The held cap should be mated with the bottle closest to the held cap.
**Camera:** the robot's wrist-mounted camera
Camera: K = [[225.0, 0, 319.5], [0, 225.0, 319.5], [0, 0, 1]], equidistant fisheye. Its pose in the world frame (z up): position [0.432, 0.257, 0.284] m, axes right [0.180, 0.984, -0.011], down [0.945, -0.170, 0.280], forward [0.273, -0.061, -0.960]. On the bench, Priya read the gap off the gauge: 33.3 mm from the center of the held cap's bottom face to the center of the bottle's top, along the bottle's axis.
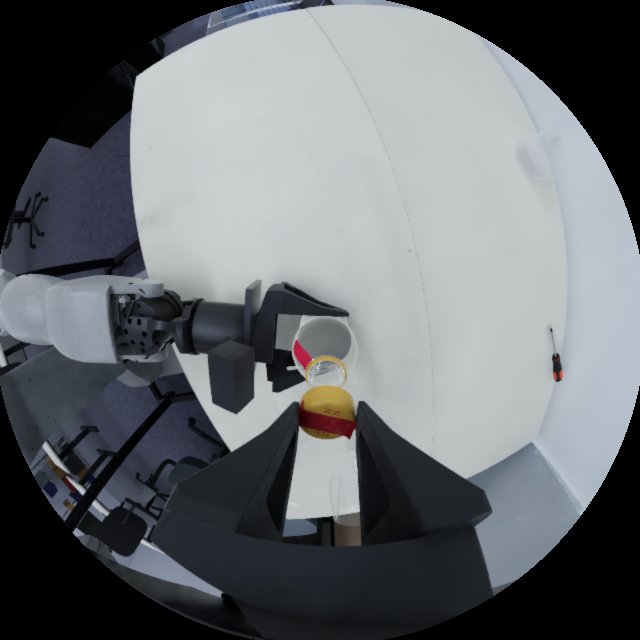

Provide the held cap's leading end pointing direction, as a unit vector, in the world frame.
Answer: [-0.09, 0.04, -0.99]
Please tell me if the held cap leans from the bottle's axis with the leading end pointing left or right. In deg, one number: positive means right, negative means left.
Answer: 2
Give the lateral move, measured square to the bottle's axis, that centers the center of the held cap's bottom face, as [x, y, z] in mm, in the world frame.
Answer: [8.3, -1.1, 0.0]
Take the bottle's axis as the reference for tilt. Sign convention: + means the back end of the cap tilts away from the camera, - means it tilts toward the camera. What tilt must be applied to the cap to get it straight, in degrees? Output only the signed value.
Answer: -5
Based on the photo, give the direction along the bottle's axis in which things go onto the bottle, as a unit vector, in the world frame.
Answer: [0.00, 0.00, -1.00]
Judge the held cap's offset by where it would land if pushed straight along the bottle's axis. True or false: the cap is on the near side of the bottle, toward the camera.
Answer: True
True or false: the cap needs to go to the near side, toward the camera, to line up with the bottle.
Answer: False
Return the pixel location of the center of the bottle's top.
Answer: (326, 386)
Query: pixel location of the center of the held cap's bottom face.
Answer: (327, 406)
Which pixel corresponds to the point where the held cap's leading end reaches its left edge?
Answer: (299, 406)
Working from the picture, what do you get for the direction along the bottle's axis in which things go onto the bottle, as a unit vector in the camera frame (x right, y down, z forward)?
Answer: [0.01, -0.28, 0.96]
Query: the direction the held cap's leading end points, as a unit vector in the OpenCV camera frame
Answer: [0.04, -0.37, 0.93]
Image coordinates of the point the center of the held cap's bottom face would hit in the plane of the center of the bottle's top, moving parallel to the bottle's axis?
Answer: (326, 375)
